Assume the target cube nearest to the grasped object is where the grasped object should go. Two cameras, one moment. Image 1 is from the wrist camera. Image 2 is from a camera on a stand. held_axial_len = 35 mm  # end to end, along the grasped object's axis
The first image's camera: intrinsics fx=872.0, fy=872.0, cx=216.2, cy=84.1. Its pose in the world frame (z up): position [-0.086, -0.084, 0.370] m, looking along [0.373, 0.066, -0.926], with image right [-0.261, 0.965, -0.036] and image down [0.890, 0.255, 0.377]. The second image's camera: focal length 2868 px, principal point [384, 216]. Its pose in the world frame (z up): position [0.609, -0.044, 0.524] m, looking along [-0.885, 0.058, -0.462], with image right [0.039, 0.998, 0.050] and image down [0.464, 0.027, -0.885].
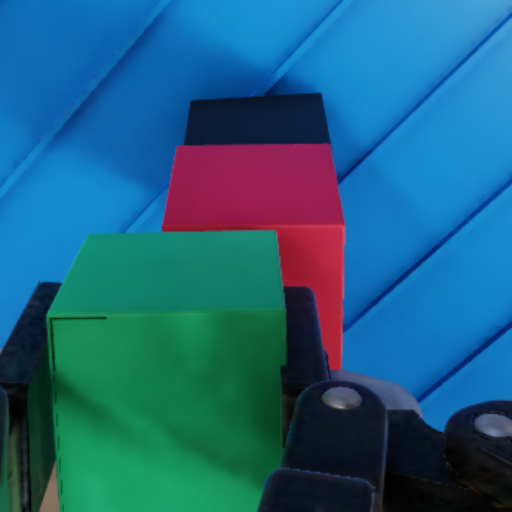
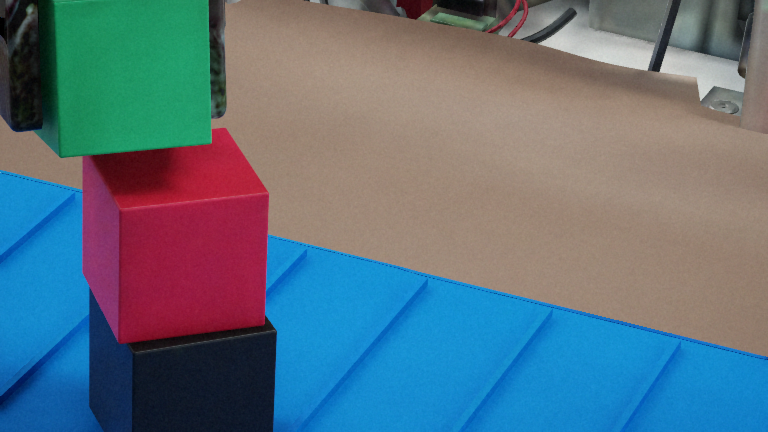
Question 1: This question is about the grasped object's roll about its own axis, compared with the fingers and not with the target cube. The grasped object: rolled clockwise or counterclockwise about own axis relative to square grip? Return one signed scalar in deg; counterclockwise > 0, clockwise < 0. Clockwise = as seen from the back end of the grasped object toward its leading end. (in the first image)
0

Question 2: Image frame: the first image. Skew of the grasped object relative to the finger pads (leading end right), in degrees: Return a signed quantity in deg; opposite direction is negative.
0

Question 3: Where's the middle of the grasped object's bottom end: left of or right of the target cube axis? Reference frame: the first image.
Left

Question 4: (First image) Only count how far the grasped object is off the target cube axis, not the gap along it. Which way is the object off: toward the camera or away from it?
Toward the camera, 1.4 mm.

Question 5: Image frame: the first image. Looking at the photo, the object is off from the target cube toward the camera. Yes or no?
Yes

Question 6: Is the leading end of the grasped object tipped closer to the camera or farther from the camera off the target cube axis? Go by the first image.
Farther
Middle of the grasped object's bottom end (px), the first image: [184, 320]
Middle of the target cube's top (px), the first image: [254, 301]
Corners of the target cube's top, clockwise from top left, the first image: [160, 225], [346, 223], [342, 373], [170, 373]
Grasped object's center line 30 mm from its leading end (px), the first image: [172, 404]
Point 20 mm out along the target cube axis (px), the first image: [255, 370]
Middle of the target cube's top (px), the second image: [174, 166]
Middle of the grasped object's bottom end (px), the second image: [116, 133]
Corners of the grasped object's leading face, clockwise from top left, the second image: [24, 123], [170, 110], [212, 144], [59, 158]
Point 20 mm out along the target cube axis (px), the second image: [176, 88]
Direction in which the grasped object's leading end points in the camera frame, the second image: [0.01, 0.96, 0.27]
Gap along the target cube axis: 8.8 mm
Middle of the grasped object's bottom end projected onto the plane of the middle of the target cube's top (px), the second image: [116, 168]
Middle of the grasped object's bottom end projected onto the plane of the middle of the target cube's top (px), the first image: [187, 292]

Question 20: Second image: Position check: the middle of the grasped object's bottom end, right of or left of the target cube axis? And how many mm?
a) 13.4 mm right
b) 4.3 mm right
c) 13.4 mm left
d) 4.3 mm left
c

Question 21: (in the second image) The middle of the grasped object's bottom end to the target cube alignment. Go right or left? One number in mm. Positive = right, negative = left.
13.4
